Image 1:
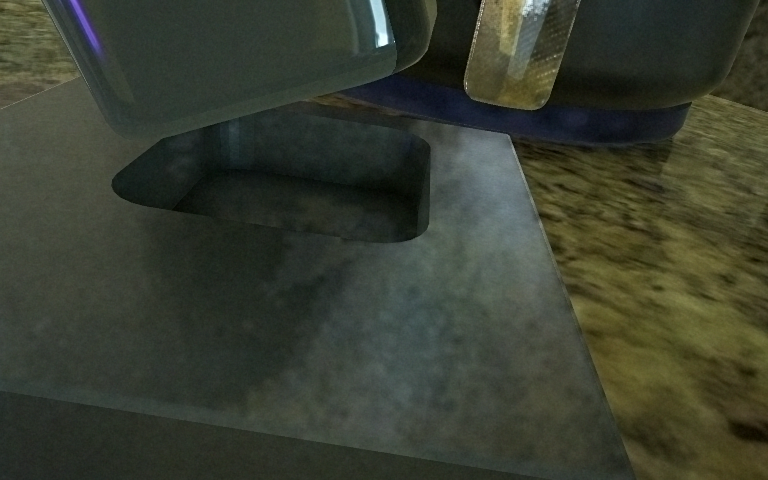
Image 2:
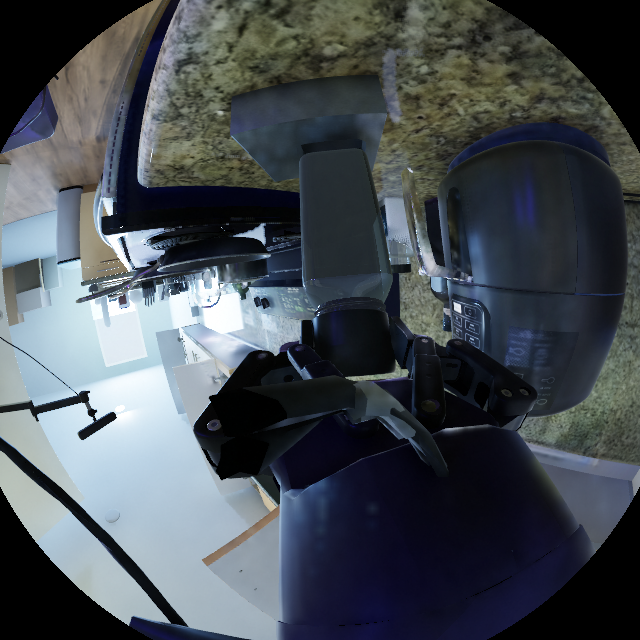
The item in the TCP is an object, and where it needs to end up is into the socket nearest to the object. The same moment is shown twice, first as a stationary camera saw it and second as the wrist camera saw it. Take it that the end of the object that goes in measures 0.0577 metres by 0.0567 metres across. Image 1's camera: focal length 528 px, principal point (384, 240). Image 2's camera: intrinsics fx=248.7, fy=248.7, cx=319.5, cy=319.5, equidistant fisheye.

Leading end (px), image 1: (302, 80)
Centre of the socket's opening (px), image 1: (297, 158)
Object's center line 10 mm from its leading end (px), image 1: (284, 28)
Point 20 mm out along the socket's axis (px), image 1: (302, 64)
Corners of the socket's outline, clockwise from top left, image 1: (86, 196), (213, 99), (430, 134), (429, 252)
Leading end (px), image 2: (334, 171)
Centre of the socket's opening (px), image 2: (332, 155)
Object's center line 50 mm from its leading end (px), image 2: (340, 213)
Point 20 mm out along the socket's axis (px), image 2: (335, 174)
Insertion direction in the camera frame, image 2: [-0.08, -0.97, -0.21]
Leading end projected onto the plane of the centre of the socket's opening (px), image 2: (332, 155)
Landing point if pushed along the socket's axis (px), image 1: (297, 158)
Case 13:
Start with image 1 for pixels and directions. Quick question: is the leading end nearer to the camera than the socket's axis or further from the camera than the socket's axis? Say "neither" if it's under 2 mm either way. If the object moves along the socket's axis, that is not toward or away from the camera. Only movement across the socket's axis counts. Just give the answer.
neither
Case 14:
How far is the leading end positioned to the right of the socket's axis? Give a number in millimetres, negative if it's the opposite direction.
0
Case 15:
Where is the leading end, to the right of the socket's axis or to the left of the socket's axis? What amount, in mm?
0 mm
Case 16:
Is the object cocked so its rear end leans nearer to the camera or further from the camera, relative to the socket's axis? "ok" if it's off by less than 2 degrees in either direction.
Further
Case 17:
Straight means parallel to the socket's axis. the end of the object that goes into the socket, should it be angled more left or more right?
left
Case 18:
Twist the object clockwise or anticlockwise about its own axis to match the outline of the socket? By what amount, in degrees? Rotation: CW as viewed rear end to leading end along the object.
Anticlockwise, 2 degrees
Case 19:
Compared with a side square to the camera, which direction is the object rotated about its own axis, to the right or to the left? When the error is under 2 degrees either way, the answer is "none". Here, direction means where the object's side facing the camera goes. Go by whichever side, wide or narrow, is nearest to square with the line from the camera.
Left
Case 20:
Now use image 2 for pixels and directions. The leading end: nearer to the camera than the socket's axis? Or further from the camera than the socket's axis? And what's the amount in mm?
0 mm
